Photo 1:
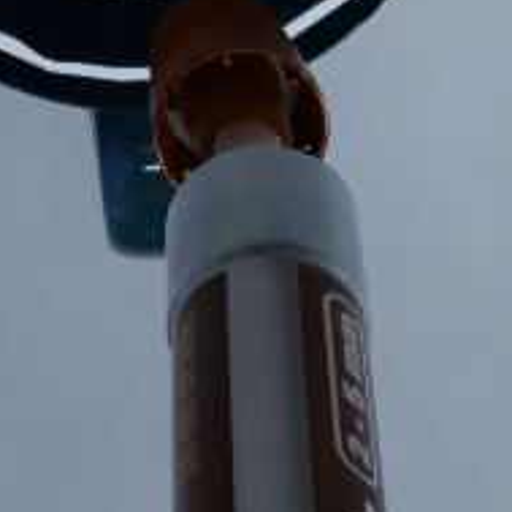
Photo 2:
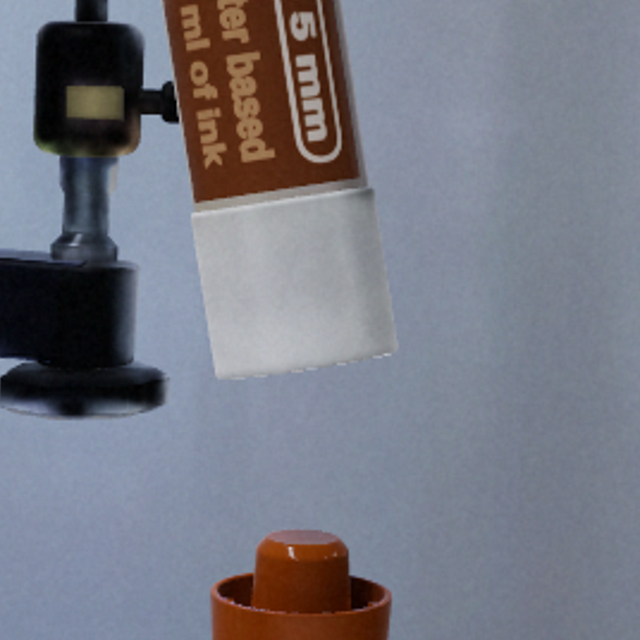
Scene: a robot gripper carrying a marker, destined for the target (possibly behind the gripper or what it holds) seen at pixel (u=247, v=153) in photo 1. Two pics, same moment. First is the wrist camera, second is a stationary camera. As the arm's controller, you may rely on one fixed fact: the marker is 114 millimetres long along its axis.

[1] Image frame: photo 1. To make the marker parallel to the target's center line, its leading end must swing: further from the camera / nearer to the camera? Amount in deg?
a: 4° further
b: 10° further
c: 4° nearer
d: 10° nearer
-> b
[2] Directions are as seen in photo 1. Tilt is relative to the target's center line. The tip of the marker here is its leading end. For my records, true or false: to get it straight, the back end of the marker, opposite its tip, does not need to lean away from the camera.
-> True
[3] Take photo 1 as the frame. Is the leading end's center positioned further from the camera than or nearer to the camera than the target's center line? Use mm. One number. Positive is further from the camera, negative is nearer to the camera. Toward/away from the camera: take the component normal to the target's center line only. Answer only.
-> 0.0
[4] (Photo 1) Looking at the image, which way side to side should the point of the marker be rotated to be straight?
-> Left
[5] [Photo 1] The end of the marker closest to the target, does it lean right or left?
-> It leans right.
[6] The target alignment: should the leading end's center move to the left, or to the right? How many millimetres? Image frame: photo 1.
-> right, 0.3 mm
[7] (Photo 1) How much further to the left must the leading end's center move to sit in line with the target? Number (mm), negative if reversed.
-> -0.3
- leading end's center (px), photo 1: (263, 225)
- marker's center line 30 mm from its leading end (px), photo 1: (274, 436)
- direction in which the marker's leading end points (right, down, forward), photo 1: [-0.05, -0.62, 0.78]
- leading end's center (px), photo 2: (307, 365)
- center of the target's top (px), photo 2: (302, 536)
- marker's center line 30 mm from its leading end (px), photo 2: (260, 56)
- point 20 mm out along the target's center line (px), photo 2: (308, 335)
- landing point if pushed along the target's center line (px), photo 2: (302, 536)
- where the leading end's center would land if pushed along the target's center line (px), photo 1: (244, 154)
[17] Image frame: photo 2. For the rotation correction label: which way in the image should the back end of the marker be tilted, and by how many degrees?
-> Right, 10°
